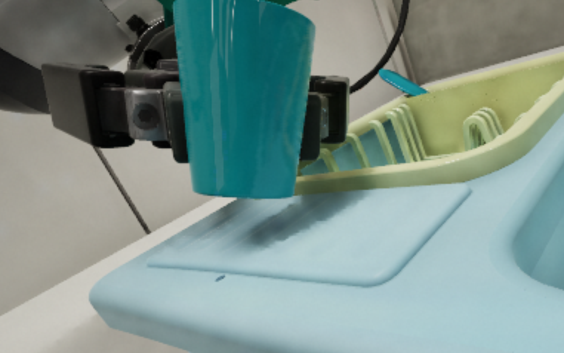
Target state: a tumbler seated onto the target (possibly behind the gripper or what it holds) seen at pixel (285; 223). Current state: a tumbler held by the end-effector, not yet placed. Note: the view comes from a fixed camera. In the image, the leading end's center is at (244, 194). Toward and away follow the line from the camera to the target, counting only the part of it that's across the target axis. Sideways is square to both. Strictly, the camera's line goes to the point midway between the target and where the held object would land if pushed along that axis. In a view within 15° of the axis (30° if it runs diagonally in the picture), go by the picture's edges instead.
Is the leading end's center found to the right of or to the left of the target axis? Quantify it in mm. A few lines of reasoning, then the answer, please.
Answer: Leading end at (244, 194), target at (285, 223)
Gap along the axis ≈ 14.6 mm
Pushed straight on, it lands at (264, 234)
Its miss has a component of 23.7 px left
Scale that way ≈ 3.06 px/mm
Offset = 23.7 / 3.06 = 7.7 mm
Answer: left, 7.7 mm
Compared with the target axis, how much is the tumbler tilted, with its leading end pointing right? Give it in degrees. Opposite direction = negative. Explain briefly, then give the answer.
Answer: Leading end at (244, 194)
50 mm back along its center line: (247, 30)
If it were straight, that would be at (164, 32)
The difference has a component of 77.7 px right
At about 3.52 px/mm, that's 77.7 / 3.52 = 22.1 mm
Its top leans asin(22.1 / 50) = 26° that way, so its leading end points left
Answer: -26
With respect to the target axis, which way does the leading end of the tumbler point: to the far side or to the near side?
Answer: near side
